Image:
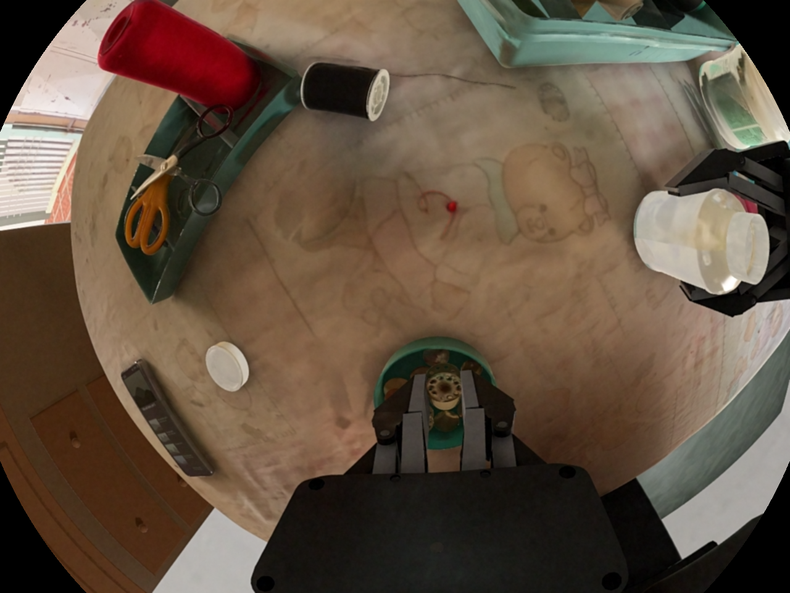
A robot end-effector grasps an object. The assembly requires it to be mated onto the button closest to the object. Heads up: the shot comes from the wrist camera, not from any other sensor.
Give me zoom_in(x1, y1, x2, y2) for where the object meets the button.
zoom_in(390, 320, 490, 420)
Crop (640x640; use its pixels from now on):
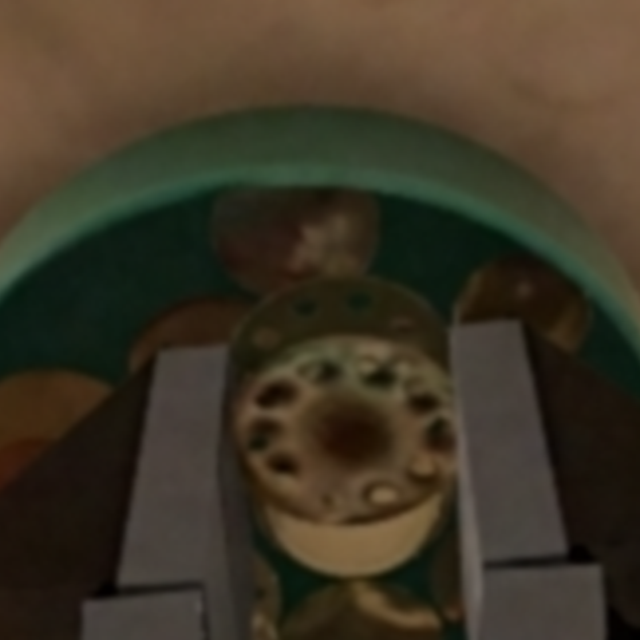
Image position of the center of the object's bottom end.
[341, 367]
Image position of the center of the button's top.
[295, 232]
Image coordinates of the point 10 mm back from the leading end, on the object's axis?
[343, 432]
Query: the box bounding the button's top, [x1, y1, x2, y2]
[211, 154, 379, 306]
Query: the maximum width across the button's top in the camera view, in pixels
169 px
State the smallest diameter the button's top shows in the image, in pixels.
152 px
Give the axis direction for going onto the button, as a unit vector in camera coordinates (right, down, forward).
[0.14, -0.24, 0.96]
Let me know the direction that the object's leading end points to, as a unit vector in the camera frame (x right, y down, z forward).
[0.12, -0.33, 0.94]
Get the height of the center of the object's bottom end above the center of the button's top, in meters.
0.0299 m
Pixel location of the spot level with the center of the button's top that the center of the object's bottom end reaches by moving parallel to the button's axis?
[337, 227]
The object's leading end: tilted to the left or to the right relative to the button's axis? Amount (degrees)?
0 deg
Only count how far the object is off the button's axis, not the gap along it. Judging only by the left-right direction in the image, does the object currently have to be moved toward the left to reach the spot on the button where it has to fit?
Yes
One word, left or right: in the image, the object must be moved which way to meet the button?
left
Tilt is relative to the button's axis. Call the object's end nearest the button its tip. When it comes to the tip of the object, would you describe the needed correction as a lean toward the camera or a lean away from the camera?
Away
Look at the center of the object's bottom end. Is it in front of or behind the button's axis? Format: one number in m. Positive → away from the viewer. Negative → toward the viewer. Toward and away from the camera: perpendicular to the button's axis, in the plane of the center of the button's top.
-0.0005
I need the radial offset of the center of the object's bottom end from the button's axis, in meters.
0.0045 m
